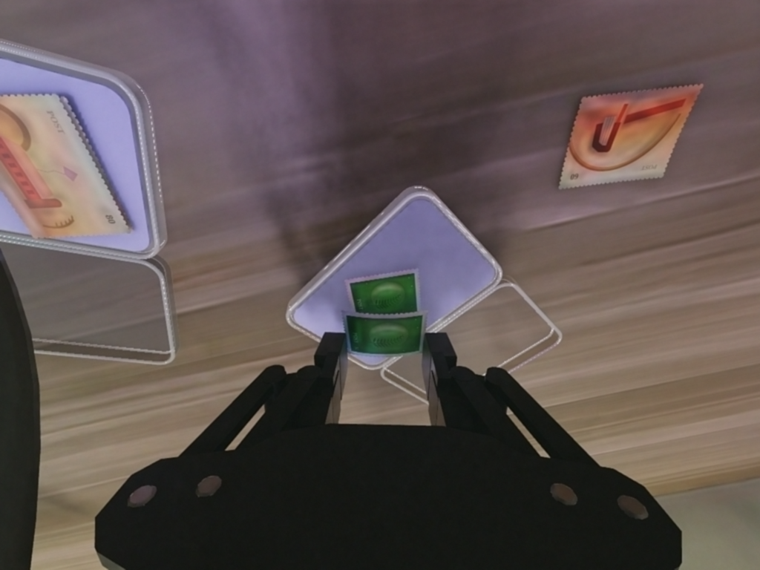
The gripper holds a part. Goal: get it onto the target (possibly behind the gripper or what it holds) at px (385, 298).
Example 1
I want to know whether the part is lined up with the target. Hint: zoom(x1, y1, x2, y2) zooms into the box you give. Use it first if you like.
zoom(340, 210, 500, 370)
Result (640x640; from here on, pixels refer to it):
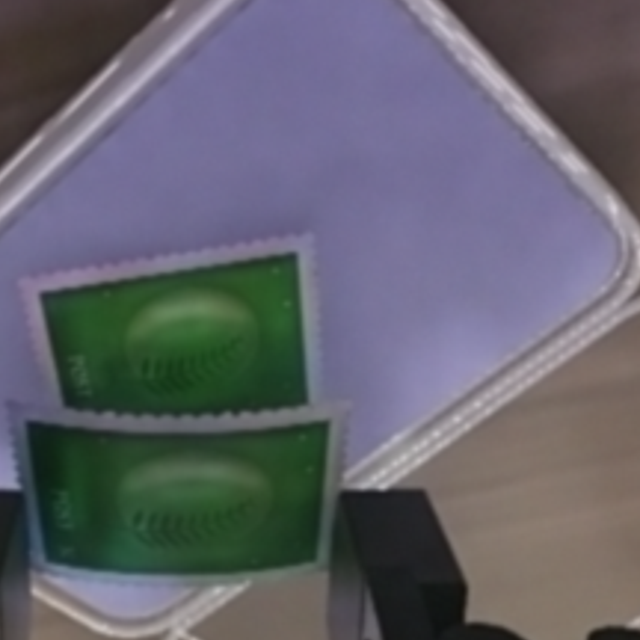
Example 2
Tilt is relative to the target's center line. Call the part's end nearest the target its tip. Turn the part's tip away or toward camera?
away
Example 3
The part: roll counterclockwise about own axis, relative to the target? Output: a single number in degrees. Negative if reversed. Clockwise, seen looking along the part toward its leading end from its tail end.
-5
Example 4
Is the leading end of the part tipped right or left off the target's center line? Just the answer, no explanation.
Right
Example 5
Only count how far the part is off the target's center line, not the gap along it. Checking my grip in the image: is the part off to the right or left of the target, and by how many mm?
Left, 2.2 mm
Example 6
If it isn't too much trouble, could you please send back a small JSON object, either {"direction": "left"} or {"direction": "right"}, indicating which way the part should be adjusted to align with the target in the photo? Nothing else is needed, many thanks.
{"direction": "right"}
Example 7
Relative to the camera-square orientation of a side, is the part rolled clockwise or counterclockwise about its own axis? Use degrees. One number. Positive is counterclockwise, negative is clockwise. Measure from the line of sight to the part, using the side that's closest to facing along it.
1
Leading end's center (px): [179, 488]
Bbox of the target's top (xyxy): [16, 231, 326, 458]
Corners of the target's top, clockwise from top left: [16, 277], [316, 231], [326, 417], [59, 458]
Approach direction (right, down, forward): [-0.09, -0.59, 0.80]
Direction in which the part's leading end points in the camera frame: [0.01, -0.68, 0.74]
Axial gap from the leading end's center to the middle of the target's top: 20.3 mm
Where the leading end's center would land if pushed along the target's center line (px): [159, 352]
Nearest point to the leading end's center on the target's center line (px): [203, 487]
